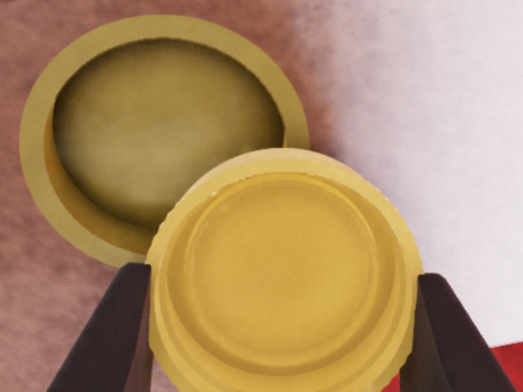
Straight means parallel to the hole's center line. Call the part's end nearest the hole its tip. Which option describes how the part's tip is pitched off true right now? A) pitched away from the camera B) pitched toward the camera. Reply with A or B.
A
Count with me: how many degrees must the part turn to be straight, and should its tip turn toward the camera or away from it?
13 degrees, toward the camera.
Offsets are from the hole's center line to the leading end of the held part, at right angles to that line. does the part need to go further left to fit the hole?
yes
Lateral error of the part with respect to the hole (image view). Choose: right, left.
Right
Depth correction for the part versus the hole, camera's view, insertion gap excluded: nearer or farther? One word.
nearer
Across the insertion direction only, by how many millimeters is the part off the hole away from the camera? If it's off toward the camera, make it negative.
+7.0 mm
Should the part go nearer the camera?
Yes
